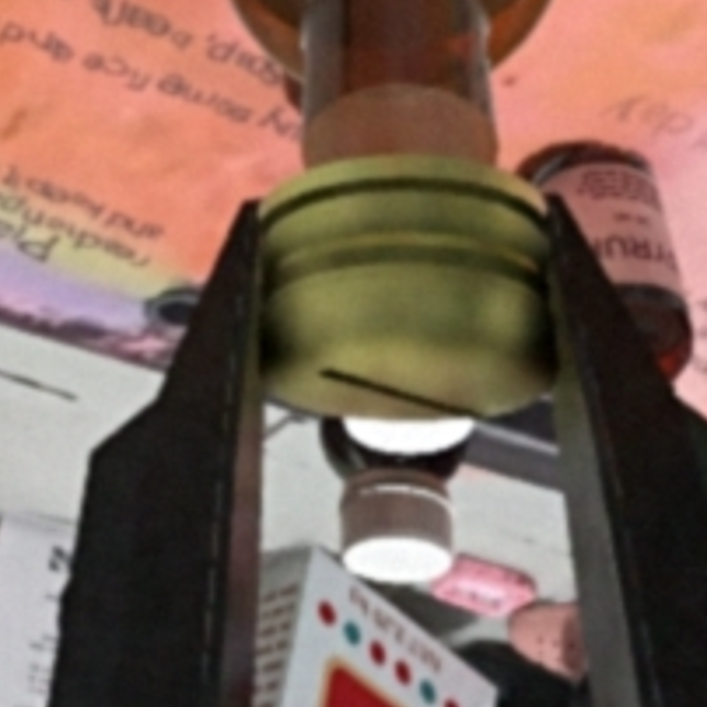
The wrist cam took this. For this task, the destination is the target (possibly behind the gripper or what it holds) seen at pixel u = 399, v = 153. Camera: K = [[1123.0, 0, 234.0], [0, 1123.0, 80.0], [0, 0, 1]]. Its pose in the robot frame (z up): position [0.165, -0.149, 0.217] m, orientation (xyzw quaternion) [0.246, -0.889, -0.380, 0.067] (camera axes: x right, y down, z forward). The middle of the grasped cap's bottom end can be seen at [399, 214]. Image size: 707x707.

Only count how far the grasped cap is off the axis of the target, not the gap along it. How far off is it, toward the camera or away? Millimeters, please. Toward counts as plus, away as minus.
+2 mm
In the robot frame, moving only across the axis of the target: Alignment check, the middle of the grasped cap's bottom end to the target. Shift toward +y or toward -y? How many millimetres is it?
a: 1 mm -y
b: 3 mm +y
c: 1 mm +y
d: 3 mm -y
c
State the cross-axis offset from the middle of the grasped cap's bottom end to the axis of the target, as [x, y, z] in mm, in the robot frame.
[-1.1, 1.2, 0.0]
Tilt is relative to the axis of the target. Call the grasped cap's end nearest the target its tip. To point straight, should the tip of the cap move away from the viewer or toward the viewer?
away
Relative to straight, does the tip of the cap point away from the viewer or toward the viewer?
toward
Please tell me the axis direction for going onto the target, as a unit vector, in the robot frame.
[0.00, 0.00, -1.00]
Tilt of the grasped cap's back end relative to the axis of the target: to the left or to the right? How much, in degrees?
1° left
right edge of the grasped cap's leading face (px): [546, 211]
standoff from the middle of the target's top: 10 mm
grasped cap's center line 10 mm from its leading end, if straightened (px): [403, 293]
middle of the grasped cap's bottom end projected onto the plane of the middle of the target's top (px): [396, 144]
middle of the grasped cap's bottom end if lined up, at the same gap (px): [402, 223]
